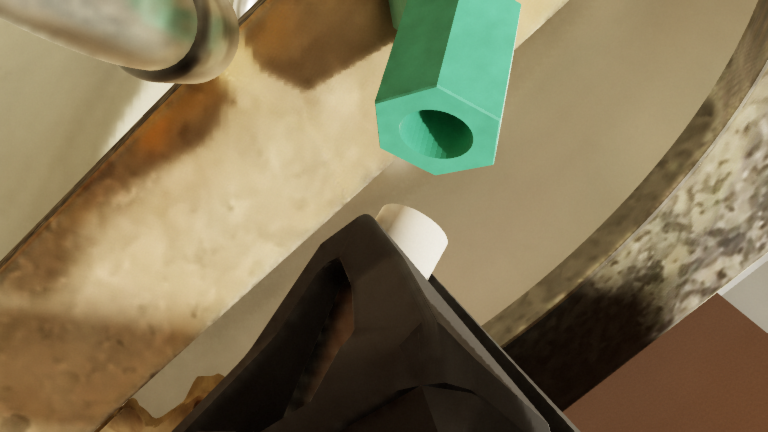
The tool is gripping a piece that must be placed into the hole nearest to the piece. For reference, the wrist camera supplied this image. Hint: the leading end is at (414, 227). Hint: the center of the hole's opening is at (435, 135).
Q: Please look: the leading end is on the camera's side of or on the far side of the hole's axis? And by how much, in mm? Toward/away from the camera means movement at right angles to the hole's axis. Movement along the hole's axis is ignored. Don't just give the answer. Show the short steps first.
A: Leading end at (414, 227), hole at (435, 135)
Gap along the axis ≈ 27.0 mm
Pushed straight in, it lands at (436, 135)
Its miss has a component of 0.5 px towards the camera
Scale that way ≈ 2.52 px/mm
Offset = 0.5 / 2.52 = 0.2 mm
Answer: 0.2 mm to the camera's side
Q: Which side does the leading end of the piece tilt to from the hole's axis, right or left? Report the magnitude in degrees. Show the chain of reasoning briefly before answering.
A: Leading end at (414, 227)
20 mm back along its center line: (370, 301)
If it were straight, that would be at (394, 307)
The difference has a component of 24.7 px left
At about 4.73 px/mm, that's 24.7 / 4.73 = 5.2 mm
Its tail end leans asin(5.2 / 20) = 15° that way, so its leading end points right
Answer: 15° right
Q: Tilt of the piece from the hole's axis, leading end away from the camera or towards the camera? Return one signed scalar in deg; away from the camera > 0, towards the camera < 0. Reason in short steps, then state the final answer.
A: If it were straight, the piece would be seen about 61° from end-on
It's seen about 66° from end-on
Its tail end leans 66 - 61 = 5° away from the camera, so its leading end points towards the camera
Answer: -5
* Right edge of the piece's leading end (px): (447, 244)
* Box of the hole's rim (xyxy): [399, 109, 473, 158]
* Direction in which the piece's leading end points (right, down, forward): [0.48, -0.78, 0.40]
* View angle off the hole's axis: 52°
